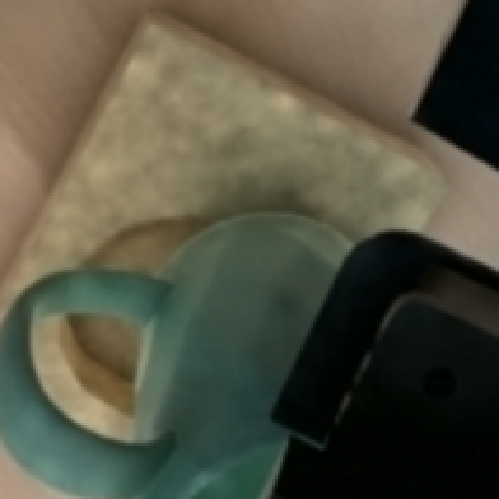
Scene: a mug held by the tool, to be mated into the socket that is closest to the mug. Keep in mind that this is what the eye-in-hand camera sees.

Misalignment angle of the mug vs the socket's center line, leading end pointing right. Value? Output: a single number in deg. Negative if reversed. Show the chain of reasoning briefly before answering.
Leading end at (261, 316)
50 mm back along its center line: (295, 425)
If it were straight, that would be at (291, 423)
The difference has a component of 3.1 px right
At about 4.13 px/mm, that's 3.1 / 4.13 = 0.8 mm
Its tail end leans asin(0.8 / 50) = 1° that way, so its leading end points left
So: -1
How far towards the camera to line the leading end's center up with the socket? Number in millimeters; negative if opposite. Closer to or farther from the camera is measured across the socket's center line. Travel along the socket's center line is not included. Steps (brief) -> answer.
Leading end at (261, 316), socket at (179, 323)
Gap along the axis ≈ 9.7 mm
Pushed straight in, it lands at (256, 300)
Its miss has a component of 7.5 px towards the camera
Scale that way ≈ 2.83 px/mm
Offset = 7.5 / 2.83 = 2.7 mm
So: -2.7
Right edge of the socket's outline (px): (296, 299)
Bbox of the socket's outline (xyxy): [57, 216, 295, 421]
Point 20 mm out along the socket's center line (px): (183, 360)
